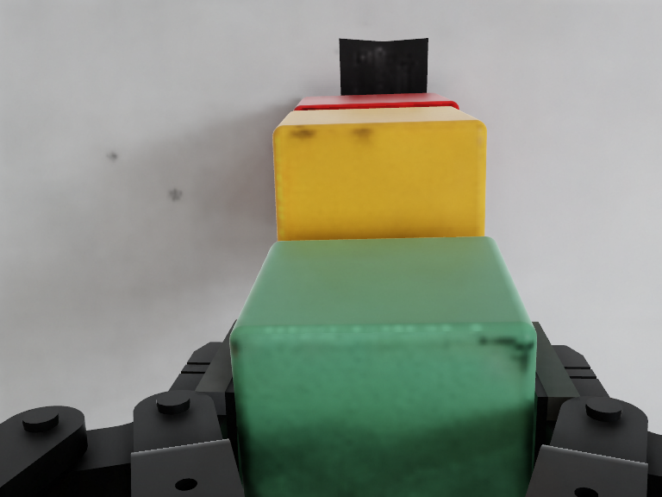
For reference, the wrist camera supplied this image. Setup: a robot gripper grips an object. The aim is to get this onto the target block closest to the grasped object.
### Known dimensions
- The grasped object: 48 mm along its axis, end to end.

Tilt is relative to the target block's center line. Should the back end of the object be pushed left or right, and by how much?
Right, 4°
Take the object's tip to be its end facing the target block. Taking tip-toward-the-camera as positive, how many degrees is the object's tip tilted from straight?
3 degrees
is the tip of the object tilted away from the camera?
no
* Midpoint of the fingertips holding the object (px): [385, 372]
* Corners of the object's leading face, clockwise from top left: [271, 239], [495, 233], [490, 432], [286, 432]
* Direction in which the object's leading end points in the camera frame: [0.07, -0.31, 0.95]
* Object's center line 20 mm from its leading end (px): [384, 382]
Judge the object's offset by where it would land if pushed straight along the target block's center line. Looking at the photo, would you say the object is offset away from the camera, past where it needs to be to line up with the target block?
Yes
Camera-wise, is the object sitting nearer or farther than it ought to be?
farther
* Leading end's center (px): [384, 338]
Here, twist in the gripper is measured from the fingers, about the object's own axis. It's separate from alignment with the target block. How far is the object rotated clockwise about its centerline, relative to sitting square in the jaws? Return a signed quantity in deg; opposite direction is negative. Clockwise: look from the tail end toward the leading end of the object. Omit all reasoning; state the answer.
-1
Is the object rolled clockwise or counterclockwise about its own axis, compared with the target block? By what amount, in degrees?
1° counterclockwise
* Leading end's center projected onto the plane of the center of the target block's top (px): [382, 324]
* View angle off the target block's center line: 13°
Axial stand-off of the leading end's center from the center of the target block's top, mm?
Hard to tell from nearly end-on: roughly 0 to 13 mm. A look from the side would help.
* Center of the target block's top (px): [381, 230]
